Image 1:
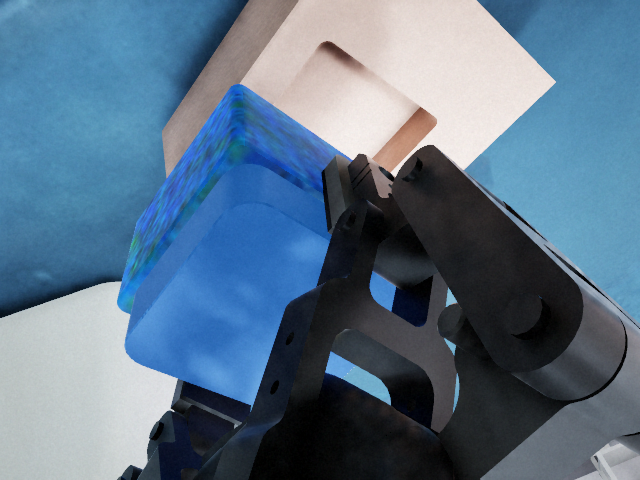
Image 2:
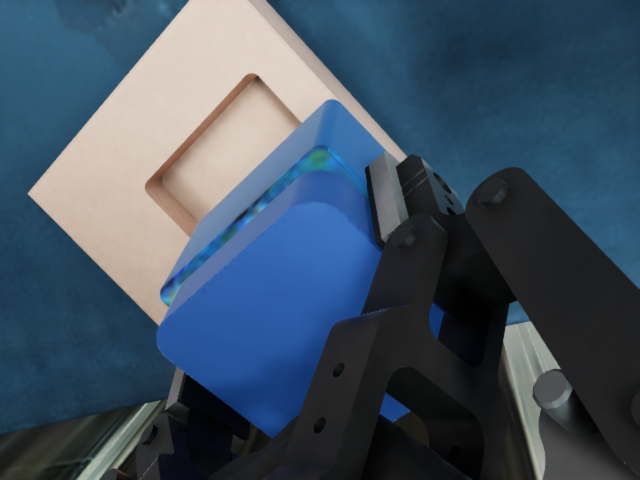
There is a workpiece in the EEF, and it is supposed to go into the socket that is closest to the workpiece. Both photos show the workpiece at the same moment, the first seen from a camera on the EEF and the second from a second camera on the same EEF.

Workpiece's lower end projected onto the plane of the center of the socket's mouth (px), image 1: [248, 156]

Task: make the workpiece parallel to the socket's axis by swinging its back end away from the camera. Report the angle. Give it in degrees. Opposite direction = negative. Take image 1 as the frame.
12

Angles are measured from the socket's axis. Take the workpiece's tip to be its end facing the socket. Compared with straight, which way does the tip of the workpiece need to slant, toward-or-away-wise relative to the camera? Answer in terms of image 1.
Toward the camera
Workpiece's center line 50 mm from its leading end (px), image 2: [318, 322]

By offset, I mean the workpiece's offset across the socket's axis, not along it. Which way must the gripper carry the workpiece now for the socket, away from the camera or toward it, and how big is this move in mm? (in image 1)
Away from the camera, 10 mm.

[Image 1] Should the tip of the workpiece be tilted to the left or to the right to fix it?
The tip should be tilted to the left.

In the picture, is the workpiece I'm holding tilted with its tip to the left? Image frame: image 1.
No
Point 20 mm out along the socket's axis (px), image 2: [237, 206]
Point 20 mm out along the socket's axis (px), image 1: [348, 176]
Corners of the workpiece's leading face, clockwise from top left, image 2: [194, 226], [332, 93], [470, 237], [328, 341]
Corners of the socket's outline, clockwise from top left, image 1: [325, 37], [440, 121], [339, 225], [221, 172]
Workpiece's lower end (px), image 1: [261, 204]
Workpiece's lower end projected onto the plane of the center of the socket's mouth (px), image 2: [342, 210]
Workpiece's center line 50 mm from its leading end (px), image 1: [270, 298]
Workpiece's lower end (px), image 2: [330, 231]
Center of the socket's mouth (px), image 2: [253, 194]

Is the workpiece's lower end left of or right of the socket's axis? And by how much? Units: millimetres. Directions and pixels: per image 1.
Left, 33 mm
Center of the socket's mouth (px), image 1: [333, 146]

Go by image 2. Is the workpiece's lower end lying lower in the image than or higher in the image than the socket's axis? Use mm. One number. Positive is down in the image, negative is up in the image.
5
